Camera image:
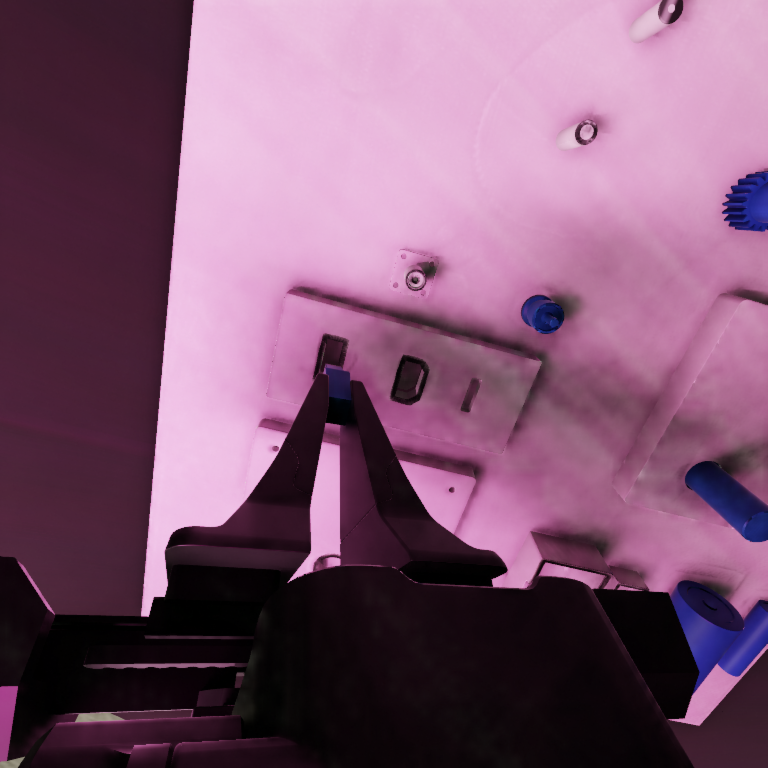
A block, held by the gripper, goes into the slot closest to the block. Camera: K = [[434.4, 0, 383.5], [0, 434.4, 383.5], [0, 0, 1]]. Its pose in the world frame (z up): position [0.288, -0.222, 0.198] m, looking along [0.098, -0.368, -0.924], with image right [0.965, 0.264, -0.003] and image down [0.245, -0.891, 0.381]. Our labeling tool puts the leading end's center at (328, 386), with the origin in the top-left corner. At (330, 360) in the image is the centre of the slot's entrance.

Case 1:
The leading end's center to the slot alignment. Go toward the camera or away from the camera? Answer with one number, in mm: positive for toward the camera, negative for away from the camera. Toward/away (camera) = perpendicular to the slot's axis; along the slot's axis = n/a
+3
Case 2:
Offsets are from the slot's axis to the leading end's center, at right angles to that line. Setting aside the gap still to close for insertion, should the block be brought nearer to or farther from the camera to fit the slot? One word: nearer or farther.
nearer
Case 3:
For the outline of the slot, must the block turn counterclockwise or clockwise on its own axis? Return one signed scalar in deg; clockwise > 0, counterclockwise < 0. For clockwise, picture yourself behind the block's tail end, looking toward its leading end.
0
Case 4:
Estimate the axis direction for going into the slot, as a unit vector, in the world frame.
[0.00, 0.00, -1.00]
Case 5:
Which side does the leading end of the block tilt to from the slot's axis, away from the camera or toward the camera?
Away
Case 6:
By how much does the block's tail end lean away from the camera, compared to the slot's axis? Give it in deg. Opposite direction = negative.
-8
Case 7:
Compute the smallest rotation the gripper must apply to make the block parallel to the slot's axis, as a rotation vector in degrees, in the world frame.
[7, -12, 0]
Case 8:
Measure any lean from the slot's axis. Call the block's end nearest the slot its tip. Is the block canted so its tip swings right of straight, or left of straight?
Left
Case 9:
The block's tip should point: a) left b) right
b
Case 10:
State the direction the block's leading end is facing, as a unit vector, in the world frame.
[-0.20, -0.11, -0.97]
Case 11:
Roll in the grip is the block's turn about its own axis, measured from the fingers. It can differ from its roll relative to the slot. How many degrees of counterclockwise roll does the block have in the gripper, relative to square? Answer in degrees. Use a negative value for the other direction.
0
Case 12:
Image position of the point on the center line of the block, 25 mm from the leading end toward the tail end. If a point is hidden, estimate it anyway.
(335, 409)
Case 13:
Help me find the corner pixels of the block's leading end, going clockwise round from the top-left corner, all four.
(325, 363), (341, 366), (331, 408), (315, 406)
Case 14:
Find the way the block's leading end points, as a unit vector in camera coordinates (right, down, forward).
[-0.22, -0.32, 0.92]
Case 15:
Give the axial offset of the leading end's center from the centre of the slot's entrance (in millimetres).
20 mm
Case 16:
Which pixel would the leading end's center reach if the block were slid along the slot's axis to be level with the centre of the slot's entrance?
(333, 368)
